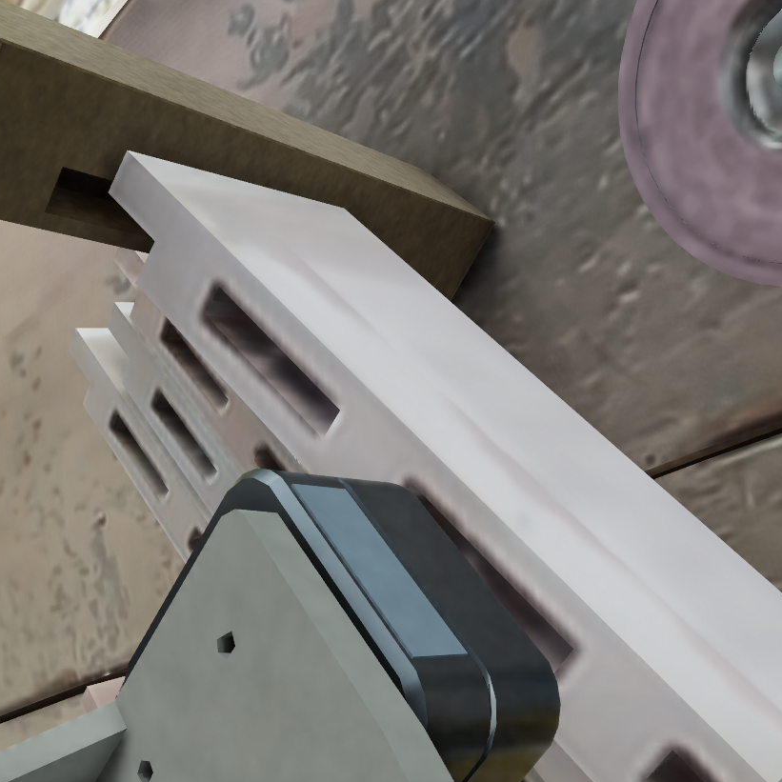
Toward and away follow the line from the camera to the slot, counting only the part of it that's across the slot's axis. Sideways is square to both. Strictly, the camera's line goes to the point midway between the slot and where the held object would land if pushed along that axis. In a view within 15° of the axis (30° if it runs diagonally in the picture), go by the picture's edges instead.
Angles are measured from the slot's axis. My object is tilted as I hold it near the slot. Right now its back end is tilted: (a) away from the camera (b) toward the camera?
a
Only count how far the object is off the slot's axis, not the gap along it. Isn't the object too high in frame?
Yes
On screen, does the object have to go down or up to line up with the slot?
Down
